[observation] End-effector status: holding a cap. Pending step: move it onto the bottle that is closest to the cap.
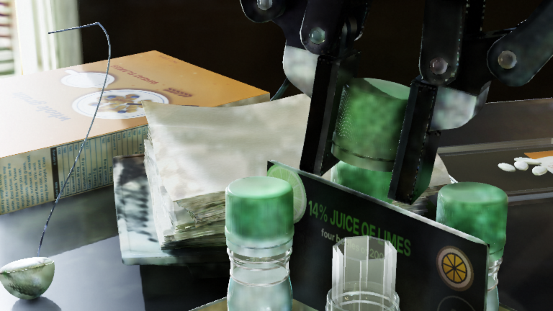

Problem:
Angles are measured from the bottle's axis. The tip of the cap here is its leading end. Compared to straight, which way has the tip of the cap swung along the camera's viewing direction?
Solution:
Toward the camera

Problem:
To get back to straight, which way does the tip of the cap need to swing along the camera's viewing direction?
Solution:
Away from the camera
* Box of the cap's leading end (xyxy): [330, 144, 408, 172]
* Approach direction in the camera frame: [0.00, 0.94, 0.33]
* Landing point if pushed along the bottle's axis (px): (366, 248)
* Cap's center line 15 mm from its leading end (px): (379, 112)
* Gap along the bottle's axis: 31 mm
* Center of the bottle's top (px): (364, 248)
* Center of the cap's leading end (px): (369, 157)

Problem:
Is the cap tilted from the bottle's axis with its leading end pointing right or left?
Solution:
Left
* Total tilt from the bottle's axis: 9°
